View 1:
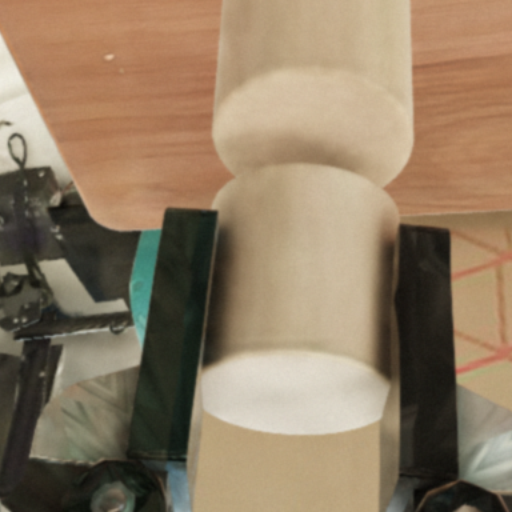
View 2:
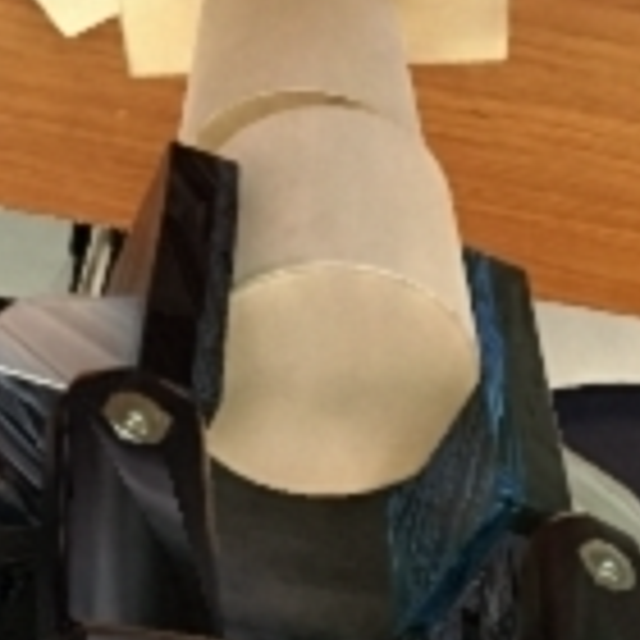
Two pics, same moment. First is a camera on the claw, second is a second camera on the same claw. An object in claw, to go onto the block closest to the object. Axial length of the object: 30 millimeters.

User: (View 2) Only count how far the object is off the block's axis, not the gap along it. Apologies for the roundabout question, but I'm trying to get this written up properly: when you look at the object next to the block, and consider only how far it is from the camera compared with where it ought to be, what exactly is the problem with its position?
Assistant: It's too close to the camera

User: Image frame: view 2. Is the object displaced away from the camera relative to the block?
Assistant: No

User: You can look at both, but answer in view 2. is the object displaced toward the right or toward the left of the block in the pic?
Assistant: toward the right

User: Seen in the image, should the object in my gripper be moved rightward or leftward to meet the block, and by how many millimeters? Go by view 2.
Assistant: Leftward, 2.5 mm

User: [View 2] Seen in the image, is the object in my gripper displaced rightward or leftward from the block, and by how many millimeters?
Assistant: Rightward, 2.5 mm

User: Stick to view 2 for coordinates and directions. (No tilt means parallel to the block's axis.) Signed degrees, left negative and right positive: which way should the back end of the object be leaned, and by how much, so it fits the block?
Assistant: -2.1°

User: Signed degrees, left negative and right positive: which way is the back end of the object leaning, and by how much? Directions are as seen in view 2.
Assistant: +2.1°

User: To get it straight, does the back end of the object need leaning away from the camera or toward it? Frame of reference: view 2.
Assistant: Away from the camera

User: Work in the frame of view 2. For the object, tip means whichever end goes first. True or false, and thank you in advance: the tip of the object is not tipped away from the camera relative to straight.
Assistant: False

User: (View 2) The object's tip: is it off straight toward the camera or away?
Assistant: Away, by 4.9°.
